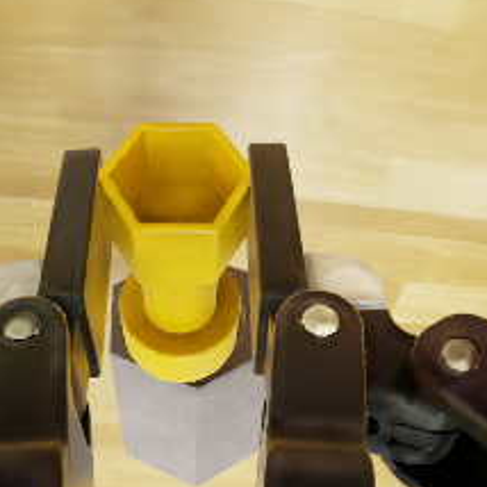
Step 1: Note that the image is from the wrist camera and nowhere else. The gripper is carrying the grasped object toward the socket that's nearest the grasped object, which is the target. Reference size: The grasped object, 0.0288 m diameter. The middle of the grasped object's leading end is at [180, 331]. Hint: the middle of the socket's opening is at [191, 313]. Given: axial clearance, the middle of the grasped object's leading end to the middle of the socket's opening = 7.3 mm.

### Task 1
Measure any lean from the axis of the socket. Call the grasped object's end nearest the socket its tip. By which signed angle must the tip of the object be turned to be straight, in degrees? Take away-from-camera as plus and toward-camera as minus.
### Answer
-16°
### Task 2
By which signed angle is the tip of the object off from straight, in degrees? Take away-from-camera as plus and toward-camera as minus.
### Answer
+16°
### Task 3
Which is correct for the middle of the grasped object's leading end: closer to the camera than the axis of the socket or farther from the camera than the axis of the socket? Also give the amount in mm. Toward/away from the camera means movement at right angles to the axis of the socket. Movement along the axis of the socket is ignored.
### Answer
Closer, 12.5 mm
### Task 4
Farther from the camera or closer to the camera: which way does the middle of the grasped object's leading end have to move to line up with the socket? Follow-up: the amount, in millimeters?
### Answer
Farther, 12.5 mm
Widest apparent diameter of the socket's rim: 107 px
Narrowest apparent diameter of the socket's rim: 79 px
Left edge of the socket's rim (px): [138, 314]
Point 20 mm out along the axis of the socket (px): [191, 262]
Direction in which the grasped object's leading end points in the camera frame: [0.06, 0.54, 0.84]
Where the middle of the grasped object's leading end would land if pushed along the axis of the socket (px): [181, 348]
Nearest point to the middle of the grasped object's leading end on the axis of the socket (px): [191, 295]
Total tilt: 16 deg
